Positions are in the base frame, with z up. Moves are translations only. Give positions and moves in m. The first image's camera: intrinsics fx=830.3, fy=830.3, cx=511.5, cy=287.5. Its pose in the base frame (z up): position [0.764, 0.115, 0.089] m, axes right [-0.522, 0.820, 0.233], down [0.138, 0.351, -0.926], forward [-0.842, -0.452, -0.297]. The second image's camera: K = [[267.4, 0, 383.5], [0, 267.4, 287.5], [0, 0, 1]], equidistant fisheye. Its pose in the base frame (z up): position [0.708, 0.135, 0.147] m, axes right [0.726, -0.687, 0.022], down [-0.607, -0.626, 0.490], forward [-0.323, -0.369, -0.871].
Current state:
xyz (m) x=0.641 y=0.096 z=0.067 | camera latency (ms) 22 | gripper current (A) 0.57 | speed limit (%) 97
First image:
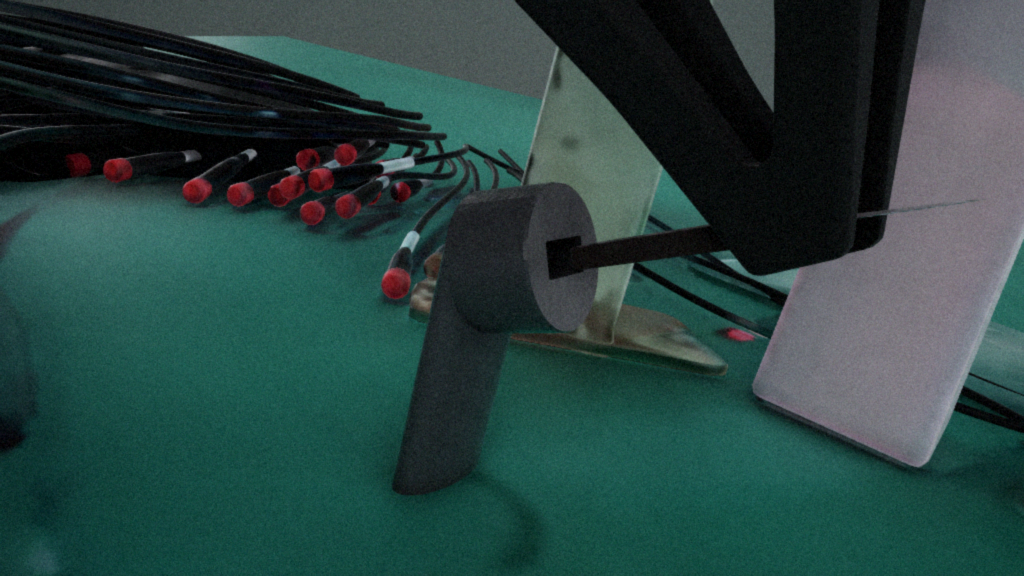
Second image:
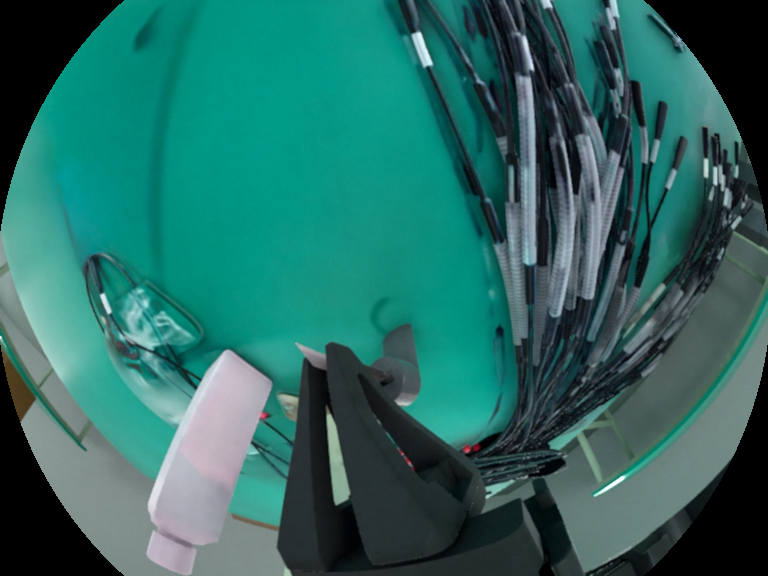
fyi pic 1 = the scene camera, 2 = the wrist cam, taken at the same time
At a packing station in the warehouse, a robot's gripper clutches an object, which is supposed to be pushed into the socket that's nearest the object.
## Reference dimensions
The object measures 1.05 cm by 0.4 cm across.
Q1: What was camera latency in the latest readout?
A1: 22 ms
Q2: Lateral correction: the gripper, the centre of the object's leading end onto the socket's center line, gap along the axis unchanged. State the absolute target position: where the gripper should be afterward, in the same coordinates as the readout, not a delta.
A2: x=0.641 y=0.096 z=0.067
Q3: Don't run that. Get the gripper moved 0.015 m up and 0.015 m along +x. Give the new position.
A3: x=0.656 y=0.096 z=0.082
